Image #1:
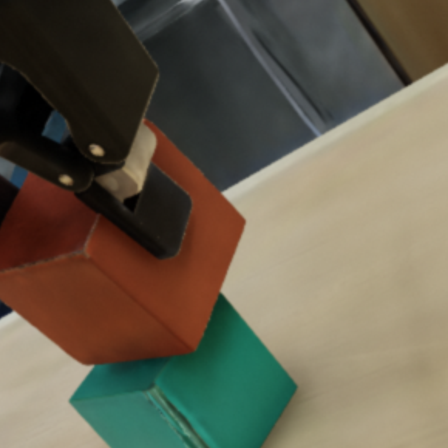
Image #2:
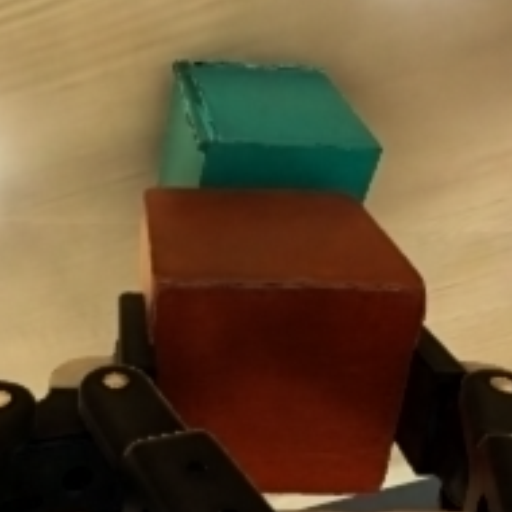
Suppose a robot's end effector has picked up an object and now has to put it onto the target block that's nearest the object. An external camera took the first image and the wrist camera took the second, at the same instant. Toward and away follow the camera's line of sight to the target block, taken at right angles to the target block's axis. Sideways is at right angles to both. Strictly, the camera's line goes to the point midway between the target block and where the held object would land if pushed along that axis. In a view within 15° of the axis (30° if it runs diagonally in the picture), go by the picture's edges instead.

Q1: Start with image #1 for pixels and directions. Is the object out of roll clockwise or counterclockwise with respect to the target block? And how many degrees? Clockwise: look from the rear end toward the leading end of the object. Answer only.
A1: Counterclockwise, 4°
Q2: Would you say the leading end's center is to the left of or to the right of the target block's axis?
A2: Right
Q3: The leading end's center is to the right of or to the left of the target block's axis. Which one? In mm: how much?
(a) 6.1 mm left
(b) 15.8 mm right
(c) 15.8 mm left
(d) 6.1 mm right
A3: b
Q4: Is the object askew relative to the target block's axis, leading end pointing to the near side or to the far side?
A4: Far side
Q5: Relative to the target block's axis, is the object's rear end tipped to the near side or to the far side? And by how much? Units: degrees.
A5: Near side, 12°
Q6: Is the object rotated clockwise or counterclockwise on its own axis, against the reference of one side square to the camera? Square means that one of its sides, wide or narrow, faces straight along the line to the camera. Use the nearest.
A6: Counterclockwise
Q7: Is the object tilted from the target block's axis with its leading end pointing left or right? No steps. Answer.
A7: Right
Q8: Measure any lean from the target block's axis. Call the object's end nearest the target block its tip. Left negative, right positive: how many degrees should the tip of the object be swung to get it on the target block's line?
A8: -6°
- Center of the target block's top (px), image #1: (142, 345)
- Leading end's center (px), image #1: (164, 295)
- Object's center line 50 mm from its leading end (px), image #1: (57, 198)
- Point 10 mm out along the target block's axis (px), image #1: (123, 323)
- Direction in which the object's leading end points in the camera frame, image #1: [0.65, 0.56, 0.52]
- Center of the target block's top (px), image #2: (274, 220)
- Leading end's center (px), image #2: (236, 278)
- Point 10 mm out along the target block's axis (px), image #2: (285, 243)
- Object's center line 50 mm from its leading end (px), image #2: (277, 398)
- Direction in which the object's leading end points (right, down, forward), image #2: [0.00, -0.42, 0.91]
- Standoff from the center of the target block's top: 8.1 mm
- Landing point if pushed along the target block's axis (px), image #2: (229, 259)
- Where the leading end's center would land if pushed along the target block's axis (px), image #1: (180, 313)
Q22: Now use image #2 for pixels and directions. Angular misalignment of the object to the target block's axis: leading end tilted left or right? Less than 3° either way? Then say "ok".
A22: ok
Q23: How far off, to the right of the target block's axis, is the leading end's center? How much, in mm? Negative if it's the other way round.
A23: -14.4
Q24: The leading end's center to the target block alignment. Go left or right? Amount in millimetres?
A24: Right, 14.4 mm
